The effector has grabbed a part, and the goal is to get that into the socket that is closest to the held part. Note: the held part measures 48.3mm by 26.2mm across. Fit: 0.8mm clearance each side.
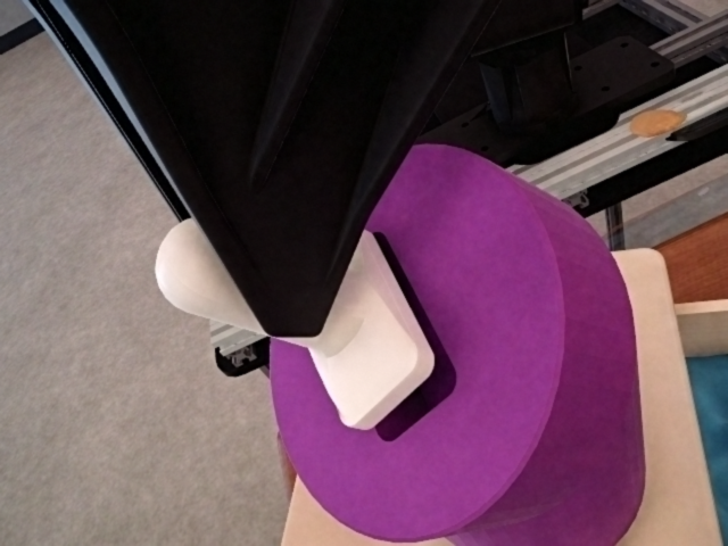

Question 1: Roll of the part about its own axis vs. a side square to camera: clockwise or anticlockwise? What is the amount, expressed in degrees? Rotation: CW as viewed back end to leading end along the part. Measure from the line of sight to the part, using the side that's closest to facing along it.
Clockwise, 35°
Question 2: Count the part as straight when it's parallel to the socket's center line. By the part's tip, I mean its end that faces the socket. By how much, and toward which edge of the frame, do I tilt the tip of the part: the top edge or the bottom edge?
7° toward the top edge
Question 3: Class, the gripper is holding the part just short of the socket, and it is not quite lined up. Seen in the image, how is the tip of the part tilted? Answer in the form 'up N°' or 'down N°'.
down 7°
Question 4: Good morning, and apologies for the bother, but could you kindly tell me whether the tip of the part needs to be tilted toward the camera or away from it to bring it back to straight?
Away
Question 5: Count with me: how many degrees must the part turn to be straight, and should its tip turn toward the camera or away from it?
2 degrees, away from the camera.
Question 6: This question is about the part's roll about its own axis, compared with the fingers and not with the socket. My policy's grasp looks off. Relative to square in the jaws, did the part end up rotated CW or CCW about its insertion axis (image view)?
CW
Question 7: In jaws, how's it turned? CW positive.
+22°
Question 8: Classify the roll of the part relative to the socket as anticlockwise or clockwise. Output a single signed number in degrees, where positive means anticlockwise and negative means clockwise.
4
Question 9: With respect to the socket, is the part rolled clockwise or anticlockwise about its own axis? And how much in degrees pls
Anticlockwise, 4°
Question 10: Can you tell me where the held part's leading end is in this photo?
(367, 323)
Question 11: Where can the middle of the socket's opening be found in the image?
(381, 330)
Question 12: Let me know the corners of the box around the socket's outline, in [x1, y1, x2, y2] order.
[319, 224, 463, 449]
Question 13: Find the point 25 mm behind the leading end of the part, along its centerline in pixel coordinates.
(286, 294)
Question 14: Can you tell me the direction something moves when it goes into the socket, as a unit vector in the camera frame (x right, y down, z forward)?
[0.72, 0.18, 0.67]
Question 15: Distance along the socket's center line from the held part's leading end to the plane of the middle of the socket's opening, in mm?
5.3 mm
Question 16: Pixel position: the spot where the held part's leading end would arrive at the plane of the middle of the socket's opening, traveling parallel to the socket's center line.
(382, 326)
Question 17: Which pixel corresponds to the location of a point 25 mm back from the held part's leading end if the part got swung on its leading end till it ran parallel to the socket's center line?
(285, 309)
